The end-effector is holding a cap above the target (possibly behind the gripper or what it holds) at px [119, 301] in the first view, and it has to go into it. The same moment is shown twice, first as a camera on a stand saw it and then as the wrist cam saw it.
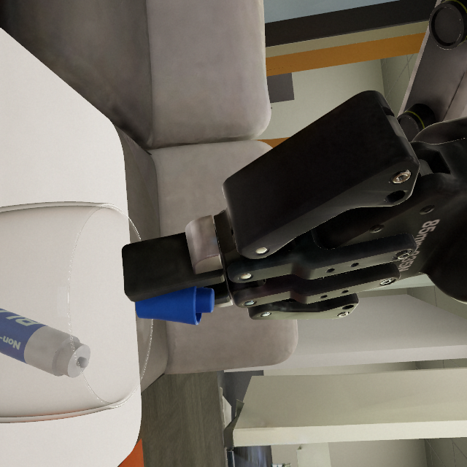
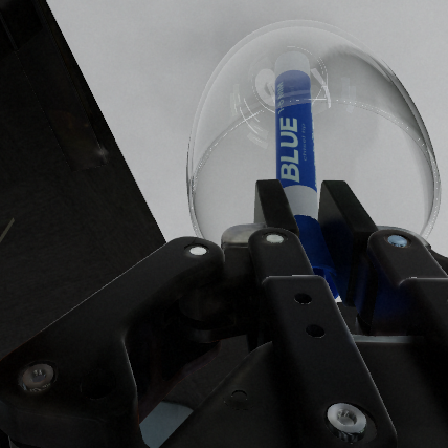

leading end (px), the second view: x=296, y=233
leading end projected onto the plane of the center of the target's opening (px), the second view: x=293, y=212
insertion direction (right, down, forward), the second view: [0.14, -0.53, 0.84]
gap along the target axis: 11 mm
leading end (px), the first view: x=141, y=298
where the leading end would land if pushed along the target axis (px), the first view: x=114, y=300

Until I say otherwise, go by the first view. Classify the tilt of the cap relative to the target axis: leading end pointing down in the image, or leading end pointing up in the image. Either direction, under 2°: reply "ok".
up

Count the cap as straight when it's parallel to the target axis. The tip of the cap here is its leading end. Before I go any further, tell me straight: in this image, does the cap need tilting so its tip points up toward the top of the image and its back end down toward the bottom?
No

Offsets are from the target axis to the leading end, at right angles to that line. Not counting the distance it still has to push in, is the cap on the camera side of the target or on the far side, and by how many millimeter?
On the camera side, 5 mm.

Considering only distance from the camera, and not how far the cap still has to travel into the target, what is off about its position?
It is too close to the camera

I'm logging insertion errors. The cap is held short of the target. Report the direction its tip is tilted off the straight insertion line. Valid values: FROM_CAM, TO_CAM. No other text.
TO_CAM

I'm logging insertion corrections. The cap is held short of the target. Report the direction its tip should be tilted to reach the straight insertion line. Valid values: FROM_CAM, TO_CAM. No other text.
FROM_CAM
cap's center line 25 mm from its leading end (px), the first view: x=204, y=300

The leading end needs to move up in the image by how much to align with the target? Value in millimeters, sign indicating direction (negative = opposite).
-1
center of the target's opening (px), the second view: x=309, y=210
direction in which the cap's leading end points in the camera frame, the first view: [-0.99, -0.02, 0.10]
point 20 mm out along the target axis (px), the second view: x=316, y=248
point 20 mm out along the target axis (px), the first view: x=167, y=297
